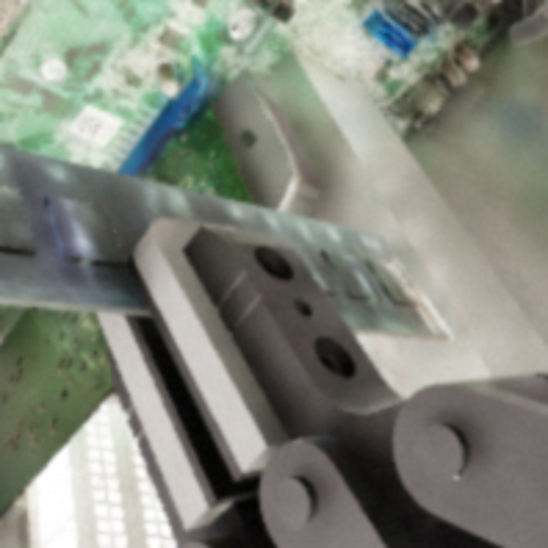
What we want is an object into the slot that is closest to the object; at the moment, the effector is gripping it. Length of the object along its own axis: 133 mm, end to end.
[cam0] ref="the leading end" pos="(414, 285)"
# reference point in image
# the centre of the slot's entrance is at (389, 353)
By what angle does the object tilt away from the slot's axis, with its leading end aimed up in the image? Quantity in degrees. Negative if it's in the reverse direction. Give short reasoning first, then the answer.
Leading end at (414, 285)
50 mm back along its center line: (246, 257)
If it were straight, that would be at (239, 213)
The difference has a component of 40.0 px down in the image
At about 5.7 px/mm, that's 40.0 / 5.7 = 7.0 mm
Its back end leans asin(7.0 / 50) = 8° that way, so its leading end points up in the image
Answer: 8

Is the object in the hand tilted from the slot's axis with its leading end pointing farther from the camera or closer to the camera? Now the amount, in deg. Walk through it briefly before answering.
If it were straight, the object would be seen about 42° from end-on
It's seen about 36° from end-on
Its back end leans 42 - 36 = 6° closer to the camera, so its leading end points farther from the camera
Answer: farther, 6°

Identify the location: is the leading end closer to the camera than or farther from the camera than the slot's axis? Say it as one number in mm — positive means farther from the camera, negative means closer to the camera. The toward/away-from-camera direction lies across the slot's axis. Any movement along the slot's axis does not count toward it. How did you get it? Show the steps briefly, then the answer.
Leading end at (414, 285), slot at (389, 353)
Gap along the axis ≈ 5.0 mm
Pushed straight in, it lands at (428, 291)
Its miss has a component of 17.5 px closer to the camera
Scale that way ≈ 3.38 px/mm
Offset = 17.5 / 3.38 = 5.2 mm
Answer: -5.2
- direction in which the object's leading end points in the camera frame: [0.68, 0.19, 0.71]
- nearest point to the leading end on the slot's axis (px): (374, 348)
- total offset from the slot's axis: 16.8 mm
